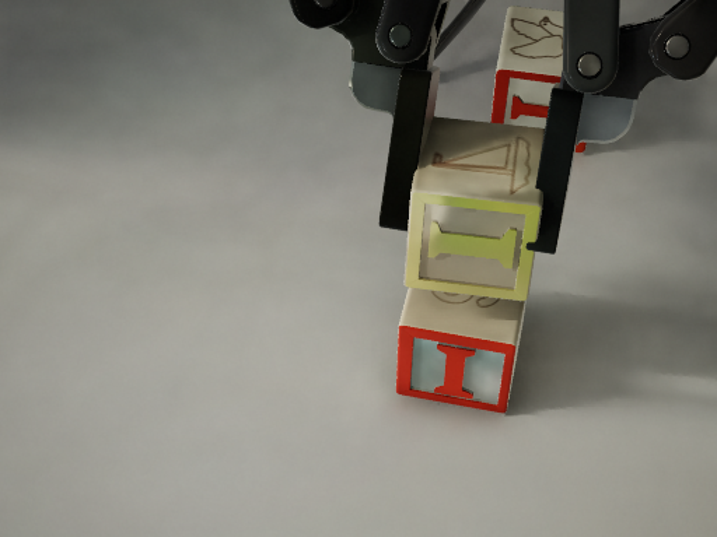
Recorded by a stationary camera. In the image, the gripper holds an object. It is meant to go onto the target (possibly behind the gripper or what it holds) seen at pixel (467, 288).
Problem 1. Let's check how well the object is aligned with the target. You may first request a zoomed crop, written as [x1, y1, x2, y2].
[310, 120, 590, 400]
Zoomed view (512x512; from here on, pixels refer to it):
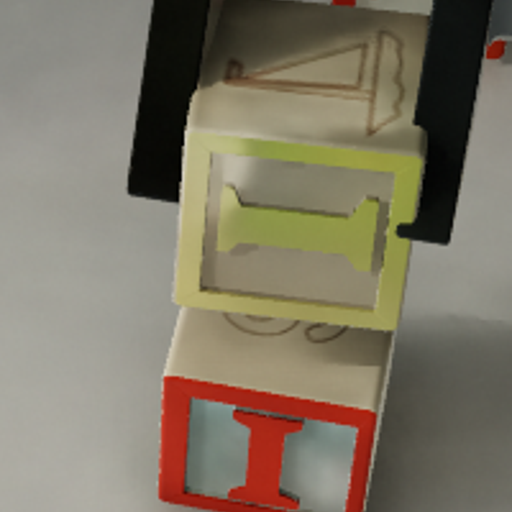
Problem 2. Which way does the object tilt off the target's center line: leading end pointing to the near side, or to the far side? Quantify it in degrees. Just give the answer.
near side, 9°
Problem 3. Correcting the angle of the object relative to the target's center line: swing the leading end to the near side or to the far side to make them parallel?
far side
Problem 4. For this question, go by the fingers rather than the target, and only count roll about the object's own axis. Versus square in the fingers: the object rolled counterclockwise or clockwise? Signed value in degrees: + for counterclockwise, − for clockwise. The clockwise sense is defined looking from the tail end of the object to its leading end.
4
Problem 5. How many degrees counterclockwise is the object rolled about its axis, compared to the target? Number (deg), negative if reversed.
4
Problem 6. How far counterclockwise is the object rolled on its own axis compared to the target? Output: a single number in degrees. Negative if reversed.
4
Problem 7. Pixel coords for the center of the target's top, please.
x=288, y=308
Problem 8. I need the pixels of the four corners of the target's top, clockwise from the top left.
x=203, y=210, x=410, y=244, x=379, y=414, x=161, y=375
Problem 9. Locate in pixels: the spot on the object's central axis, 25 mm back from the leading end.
x=311, y=96
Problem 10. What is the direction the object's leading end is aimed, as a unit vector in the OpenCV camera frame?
[-0.04, 0.76, 0.65]
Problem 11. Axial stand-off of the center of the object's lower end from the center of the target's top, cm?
1.28 cm
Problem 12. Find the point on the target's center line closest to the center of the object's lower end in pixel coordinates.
x=294, y=247
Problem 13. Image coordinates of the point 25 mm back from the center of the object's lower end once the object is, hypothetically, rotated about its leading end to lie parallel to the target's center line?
x=307, y=116
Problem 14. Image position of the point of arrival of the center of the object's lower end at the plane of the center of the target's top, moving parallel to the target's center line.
x=287, y=307
